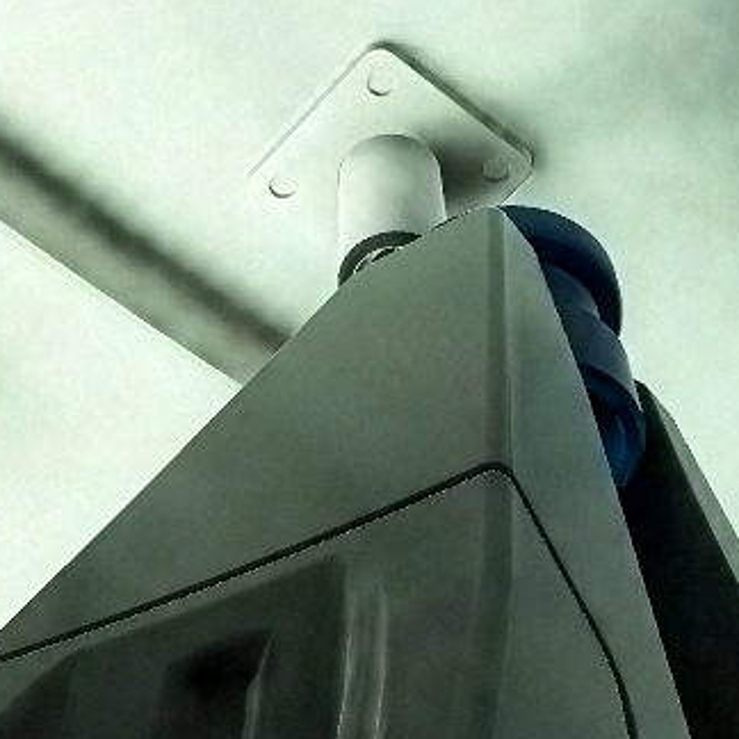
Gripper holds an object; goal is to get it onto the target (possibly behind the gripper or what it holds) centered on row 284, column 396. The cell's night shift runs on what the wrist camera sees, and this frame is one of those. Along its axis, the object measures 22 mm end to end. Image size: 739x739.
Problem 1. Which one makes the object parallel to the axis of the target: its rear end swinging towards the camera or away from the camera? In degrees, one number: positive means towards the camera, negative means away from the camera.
1.3

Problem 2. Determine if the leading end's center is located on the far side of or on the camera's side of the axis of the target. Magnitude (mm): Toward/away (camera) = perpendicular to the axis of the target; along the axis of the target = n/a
camera's side, 4.5 mm

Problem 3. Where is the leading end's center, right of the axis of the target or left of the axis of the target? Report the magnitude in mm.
right, 7.2 mm

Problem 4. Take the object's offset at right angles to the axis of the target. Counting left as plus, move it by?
7.2 mm

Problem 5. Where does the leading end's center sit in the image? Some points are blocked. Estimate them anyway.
[504, 296]

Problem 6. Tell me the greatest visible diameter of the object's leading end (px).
227 px

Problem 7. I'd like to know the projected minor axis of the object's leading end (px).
181 px

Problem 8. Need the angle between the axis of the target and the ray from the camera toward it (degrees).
33.9 degrees

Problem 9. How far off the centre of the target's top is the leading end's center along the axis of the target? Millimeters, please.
9.5 mm

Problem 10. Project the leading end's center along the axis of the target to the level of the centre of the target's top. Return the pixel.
[490, 220]
